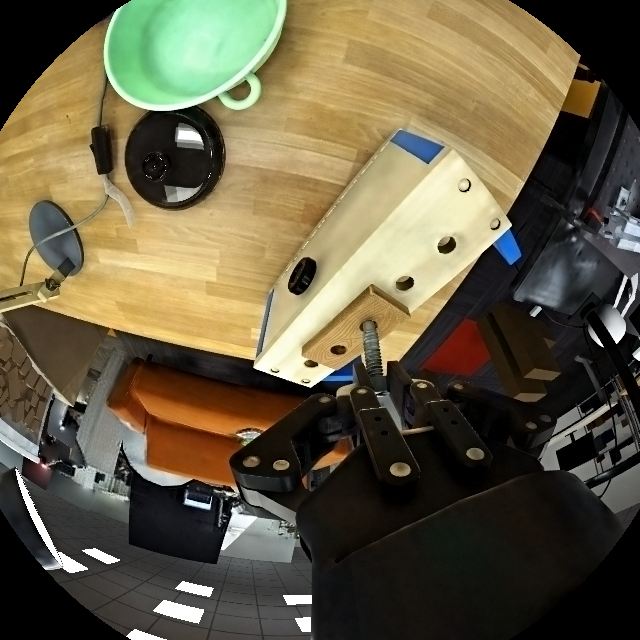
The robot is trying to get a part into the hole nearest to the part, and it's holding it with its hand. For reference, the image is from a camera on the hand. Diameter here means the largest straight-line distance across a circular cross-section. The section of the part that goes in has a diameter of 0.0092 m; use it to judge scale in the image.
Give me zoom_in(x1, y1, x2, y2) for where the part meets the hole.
zoom_in(300, 280, 400, 380)
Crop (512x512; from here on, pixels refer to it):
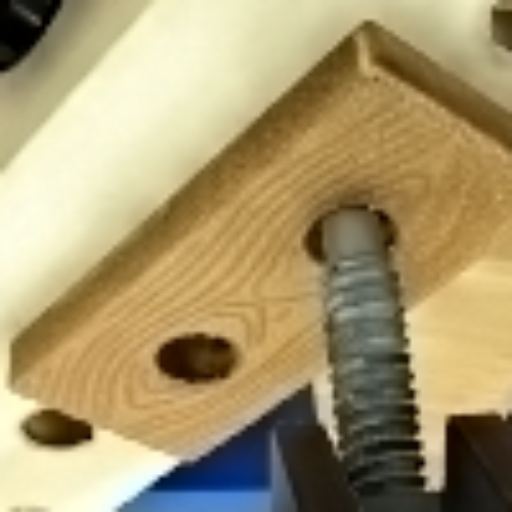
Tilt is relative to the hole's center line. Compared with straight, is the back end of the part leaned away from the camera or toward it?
Away from the camera
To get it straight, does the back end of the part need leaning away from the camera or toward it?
Toward the camera
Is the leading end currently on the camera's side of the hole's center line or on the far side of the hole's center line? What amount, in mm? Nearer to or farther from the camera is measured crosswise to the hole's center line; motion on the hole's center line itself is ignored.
Camera's side, 6.7 mm
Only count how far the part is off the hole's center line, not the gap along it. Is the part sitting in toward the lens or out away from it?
in
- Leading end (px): (350, 220)
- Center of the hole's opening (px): (351, 238)
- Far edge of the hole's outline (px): (356, 267)
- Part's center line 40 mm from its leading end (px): (386, 495)
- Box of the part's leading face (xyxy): [320, 205, 380, 235]
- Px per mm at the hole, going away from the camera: 4.5
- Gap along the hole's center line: 2.5 mm
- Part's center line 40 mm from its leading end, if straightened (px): (385, 465)
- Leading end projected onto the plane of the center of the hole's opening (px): (348, 207)
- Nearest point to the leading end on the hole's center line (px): (353, 251)
